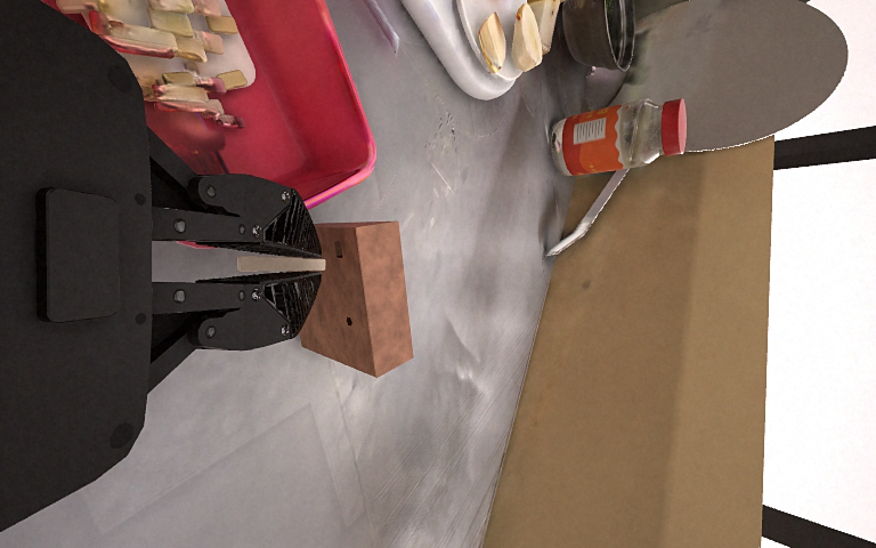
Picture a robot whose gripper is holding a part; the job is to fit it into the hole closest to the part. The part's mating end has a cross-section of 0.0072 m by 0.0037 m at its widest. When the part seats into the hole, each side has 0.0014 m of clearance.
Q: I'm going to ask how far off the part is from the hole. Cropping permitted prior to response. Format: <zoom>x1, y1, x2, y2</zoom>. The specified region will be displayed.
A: <zoom>260, 210, 380, 330</zoom>
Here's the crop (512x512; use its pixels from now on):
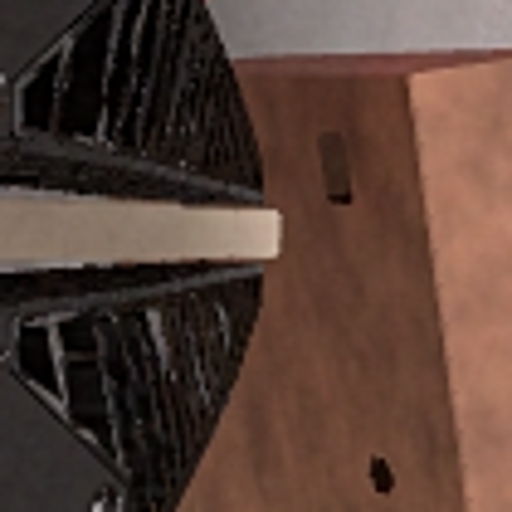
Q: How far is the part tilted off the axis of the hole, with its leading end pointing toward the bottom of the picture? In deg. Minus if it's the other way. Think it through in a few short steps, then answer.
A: Leading end at (274, 233)
30 mm back along its center line: (51, 230)
If it were straight, that would be at (55, 283)
The difference has a component of 52.7 px toward the top of the picture
At about 8.37 px/mm, that's 52.7 / 8.37 = 6.3 mm
Its back end leans asin(6.3 / 30) = 12° that way, so its leading end points toward the bottom of the picture
Answer: 12
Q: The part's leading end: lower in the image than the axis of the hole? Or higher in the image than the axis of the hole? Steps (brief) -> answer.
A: Leading end at (274, 233), hole at (335, 168)
Gap along the axis ≈ 10.6 mm
Pushed straight in, it lands at (341, 218)
Its miss has a component of 49.9 px toward the bottom of the picture
Scale that way ≈ 7.22 px/mm
Offset = 49.9 / 7.22 = 6.9 mm
Answer: lower
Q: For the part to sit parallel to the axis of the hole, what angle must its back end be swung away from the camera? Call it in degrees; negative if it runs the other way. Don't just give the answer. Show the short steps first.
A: If it were straight, the part would be seen about 60° from end-on
It's seen about 58° from end-on
Its back end leans 60 - 58 = 2° nearer to the camera, so its leading end points further from the camera
Answer: 2
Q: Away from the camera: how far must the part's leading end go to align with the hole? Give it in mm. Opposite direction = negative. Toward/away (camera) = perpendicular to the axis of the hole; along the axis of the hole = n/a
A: -1.5
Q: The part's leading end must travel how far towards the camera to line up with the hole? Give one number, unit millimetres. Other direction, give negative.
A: 1.5
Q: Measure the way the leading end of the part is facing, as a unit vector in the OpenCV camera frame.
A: [0.65, -0.01, 0.76]
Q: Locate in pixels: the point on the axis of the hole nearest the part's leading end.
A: (267, 181)
